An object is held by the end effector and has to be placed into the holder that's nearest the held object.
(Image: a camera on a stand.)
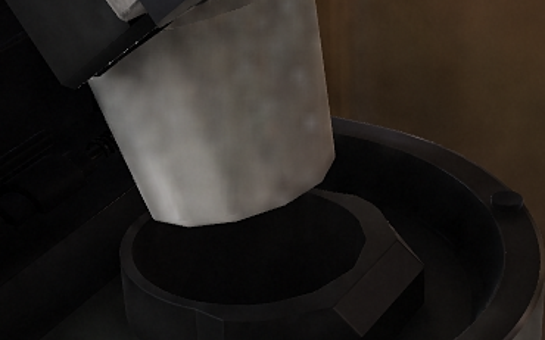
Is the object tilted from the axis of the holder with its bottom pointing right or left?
Right
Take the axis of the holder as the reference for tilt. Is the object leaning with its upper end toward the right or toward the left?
Its upper end is leaning toward the left.
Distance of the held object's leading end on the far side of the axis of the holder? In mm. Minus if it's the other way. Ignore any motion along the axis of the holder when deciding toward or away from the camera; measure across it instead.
0
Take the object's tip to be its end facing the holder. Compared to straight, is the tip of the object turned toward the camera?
Yes
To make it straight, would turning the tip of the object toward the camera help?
No
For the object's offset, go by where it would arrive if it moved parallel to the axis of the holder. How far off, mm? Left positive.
1 mm
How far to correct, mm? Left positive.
-1 mm
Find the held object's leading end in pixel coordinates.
(240, 184)
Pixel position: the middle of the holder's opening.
(248, 242)
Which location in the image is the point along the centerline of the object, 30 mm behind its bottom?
(198, 38)
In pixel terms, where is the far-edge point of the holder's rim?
(245, 186)
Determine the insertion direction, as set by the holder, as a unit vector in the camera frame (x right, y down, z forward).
[0.03, 0.87, 0.50]
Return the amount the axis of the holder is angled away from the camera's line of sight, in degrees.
59°
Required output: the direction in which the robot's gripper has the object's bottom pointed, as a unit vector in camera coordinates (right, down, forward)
[0.24, 0.89, 0.39]
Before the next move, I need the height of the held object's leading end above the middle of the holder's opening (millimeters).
13 mm
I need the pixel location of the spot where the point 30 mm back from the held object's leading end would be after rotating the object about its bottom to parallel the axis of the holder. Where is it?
(232, 39)
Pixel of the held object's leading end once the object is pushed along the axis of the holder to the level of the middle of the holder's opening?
(244, 242)
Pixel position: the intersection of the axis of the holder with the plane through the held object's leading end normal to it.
(245, 184)
